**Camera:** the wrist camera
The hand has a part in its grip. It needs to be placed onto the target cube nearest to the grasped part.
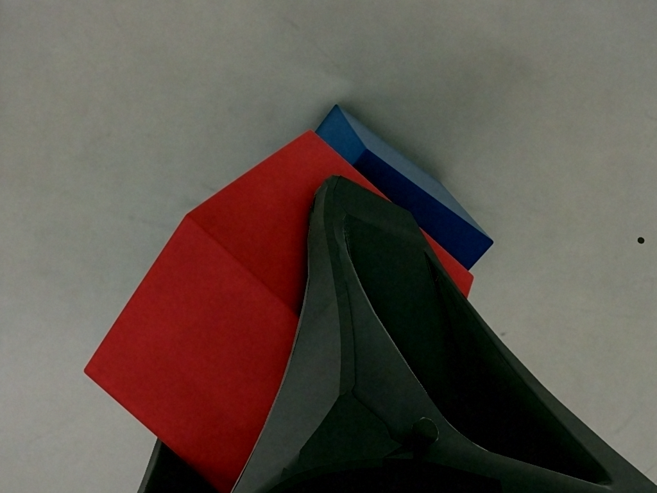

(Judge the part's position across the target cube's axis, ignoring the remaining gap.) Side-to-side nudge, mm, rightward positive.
12 mm

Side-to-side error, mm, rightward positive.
-12 mm

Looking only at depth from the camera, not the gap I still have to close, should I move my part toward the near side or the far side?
Toward the far side.

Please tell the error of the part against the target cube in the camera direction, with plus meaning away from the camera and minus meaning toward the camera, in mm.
-16 mm

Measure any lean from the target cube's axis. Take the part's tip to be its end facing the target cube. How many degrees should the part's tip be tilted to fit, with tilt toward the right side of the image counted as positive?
-28°

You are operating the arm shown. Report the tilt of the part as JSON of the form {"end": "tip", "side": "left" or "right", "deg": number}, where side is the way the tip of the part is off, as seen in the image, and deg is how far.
{"end": "tip", "side": "right", "deg": 28}
